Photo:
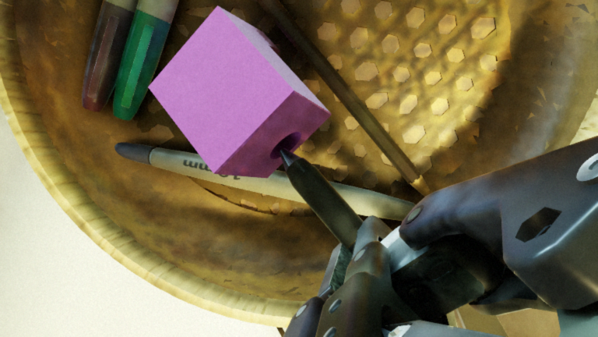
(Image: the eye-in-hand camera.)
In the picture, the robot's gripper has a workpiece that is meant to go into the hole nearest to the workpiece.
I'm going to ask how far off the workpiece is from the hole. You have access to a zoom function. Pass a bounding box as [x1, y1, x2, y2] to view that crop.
[230, 110, 340, 220]
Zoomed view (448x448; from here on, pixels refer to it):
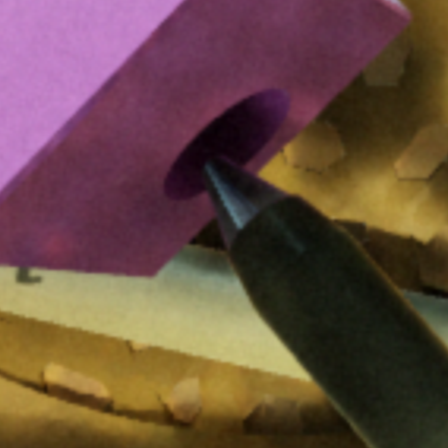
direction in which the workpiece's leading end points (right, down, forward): [-0.62, -0.73, 0.29]
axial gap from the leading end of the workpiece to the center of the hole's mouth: 0.3 mm
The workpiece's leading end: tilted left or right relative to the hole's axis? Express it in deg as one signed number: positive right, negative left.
-0.4
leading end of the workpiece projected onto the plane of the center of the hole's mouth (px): (207,161)
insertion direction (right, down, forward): [-0.62, -0.73, 0.28]
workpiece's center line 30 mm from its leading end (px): (416,407)
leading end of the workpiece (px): (209,163)
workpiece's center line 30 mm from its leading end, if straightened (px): (414,409)
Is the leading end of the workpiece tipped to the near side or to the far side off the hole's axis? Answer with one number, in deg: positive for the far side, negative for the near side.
0.2
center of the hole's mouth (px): (227,145)
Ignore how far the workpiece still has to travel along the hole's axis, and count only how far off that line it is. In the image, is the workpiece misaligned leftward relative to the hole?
Yes
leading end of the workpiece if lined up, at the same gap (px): (229,147)
